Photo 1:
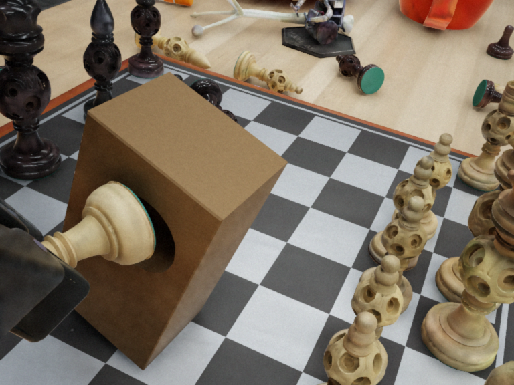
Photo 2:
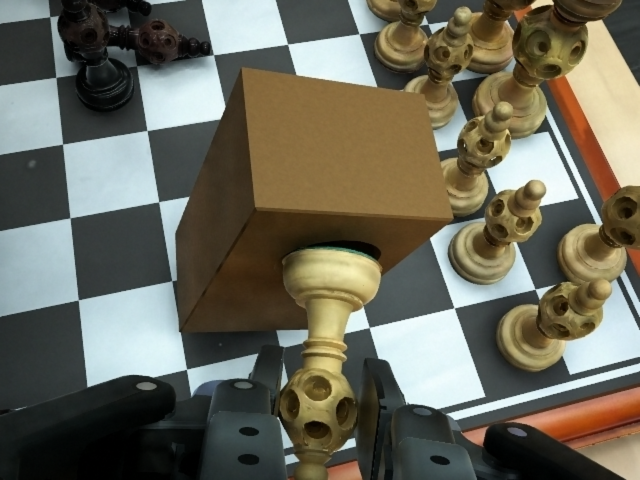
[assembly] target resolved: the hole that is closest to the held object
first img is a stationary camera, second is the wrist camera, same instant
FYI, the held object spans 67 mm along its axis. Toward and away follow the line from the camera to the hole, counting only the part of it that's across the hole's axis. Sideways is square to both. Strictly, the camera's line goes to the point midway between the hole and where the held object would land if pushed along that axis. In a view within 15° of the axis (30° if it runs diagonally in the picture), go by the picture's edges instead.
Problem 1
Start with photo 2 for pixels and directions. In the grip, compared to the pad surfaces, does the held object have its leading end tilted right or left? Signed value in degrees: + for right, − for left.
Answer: -1.7
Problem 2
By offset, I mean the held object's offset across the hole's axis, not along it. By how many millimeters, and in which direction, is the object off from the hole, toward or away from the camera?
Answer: 8.7 mm toward the camera
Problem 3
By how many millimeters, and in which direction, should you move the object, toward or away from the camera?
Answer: 8.7 mm away from the camera
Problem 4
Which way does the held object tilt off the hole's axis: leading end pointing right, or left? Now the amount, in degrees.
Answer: 12.5° right
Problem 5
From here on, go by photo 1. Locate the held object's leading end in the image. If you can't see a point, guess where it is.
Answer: (130, 219)
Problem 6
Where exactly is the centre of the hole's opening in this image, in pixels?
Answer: (138, 233)
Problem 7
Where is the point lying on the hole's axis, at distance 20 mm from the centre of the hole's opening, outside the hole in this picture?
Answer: (97, 264)
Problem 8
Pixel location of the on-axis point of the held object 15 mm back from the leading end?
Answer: (92, 238)
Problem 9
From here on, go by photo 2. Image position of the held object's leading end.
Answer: (332, 263)
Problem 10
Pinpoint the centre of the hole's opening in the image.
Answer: (328, 262)
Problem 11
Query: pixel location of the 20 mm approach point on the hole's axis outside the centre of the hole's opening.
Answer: (337, 324)
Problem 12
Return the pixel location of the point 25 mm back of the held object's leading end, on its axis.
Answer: (325, 347)
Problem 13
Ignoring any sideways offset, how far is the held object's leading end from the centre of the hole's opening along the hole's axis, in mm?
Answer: 3.8 mm
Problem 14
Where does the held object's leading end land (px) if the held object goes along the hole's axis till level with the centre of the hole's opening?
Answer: (330, 251)
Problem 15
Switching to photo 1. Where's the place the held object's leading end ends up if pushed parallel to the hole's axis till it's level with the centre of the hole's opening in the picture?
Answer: (138, 214)
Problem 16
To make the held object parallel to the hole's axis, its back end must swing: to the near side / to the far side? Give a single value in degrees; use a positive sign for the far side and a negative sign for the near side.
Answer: -8.9
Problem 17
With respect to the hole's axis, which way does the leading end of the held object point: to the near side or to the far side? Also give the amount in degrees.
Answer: 8.9° to the near side
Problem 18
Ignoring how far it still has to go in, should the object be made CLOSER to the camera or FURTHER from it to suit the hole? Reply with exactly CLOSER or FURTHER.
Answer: FURTHER
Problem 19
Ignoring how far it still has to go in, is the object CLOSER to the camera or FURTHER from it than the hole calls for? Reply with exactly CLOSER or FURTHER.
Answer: CLOSER
